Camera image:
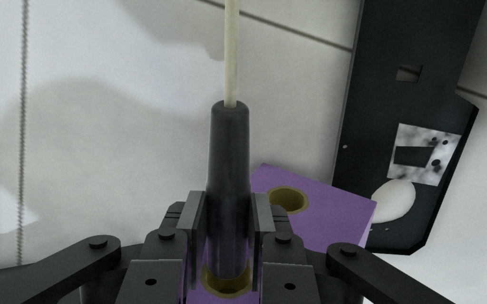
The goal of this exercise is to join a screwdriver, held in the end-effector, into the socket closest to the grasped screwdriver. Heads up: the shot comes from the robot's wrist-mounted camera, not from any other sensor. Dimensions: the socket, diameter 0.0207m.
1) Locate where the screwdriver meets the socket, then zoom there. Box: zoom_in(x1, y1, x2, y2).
zoom_in(140, 124, 320, 304)
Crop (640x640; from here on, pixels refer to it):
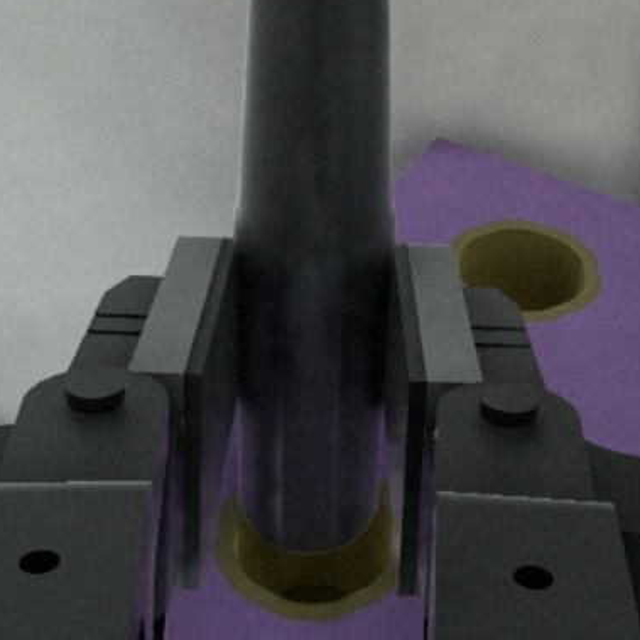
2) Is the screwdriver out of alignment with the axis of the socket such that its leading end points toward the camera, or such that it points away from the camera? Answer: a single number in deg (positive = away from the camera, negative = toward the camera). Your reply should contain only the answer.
0
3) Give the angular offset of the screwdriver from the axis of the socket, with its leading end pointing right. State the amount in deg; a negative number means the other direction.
0
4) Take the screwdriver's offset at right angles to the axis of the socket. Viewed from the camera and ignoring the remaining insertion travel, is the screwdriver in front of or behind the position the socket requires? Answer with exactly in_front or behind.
behind
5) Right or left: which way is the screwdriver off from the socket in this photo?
It's off to the left.
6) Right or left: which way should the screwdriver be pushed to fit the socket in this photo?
It should be pushed to the right.
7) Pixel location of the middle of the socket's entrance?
(314, 534)
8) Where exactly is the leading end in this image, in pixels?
(308, 510)
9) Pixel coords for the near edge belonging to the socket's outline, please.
(313, 603)
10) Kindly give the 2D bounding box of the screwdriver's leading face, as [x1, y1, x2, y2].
[245, 462, 371, 562]
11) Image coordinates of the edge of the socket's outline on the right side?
(395, 534)
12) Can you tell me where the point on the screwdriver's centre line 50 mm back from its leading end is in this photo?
(315, 200)
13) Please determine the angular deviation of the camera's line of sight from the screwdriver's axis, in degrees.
40°
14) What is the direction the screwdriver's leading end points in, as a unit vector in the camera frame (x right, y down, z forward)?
[-0.04, 0.84, 0.54]
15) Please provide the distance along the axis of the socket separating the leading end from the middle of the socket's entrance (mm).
1 mm
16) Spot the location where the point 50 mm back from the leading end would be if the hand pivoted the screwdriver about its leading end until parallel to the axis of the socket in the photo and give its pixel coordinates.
(312, 198)
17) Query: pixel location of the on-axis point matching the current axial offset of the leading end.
(314, 530)
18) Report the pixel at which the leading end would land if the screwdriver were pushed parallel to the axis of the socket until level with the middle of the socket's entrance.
(308, 514)
